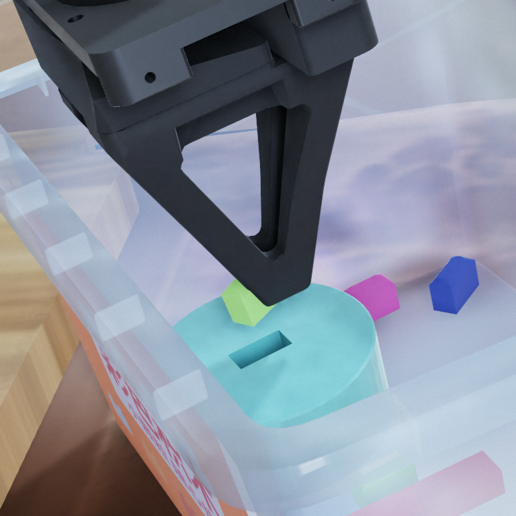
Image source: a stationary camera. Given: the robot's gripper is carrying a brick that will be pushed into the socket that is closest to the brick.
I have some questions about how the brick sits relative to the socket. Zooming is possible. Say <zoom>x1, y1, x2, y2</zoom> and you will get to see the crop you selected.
<zoom>190, 250, 360, 420</zoom>
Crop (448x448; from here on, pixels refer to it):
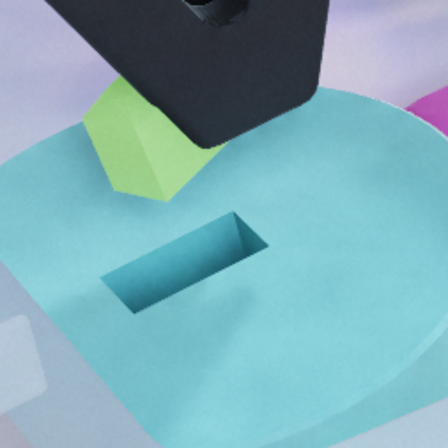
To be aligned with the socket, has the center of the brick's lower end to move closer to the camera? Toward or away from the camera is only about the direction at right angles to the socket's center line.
Yes
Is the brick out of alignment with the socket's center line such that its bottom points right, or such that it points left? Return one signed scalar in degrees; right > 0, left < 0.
7
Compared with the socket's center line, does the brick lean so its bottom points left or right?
Right
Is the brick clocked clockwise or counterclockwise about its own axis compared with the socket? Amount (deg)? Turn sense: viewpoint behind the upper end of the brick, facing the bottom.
22° counterclockwise
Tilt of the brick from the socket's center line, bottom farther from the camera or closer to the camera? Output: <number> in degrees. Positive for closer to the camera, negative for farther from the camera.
3
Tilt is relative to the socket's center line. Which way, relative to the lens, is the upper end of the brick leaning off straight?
Away from the lens
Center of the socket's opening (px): (184, 261)
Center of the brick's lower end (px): (188, 149)
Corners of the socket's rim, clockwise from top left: (98, 277), (232, 210), (269, 246), (134, 314)
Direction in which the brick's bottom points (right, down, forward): [0.34, 0.80, 0.49]
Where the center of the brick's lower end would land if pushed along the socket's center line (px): (214, 247)
